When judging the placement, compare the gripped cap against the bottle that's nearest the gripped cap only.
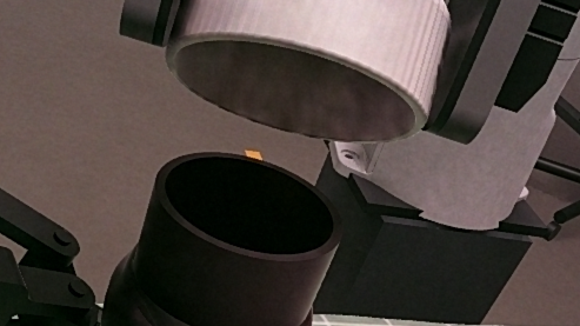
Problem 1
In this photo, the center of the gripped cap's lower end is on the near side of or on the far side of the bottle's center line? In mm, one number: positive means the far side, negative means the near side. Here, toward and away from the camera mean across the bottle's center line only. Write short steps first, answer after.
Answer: Lower end at (291, 96), bottle at (250, 201)
Gap along the axis ≈ 22.3 mm
Pushed straight on, it lands at (248, 215)
Its miss has a component of 14.4 px to the near side
Scale that way ≈ 2.8 px/mm
Offset = 14.4 / 2.8 = 5.1 mm
=> -5.1

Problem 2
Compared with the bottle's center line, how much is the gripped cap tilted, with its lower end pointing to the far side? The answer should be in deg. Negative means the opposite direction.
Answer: -38

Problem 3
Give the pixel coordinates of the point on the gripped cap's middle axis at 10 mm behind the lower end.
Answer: (309, 34)

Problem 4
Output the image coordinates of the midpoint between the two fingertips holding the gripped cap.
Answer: (303, 48)

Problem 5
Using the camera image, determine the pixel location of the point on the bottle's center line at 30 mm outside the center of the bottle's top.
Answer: (308, 37)

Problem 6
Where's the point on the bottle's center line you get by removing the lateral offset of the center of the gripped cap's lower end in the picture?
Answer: (291, 84)
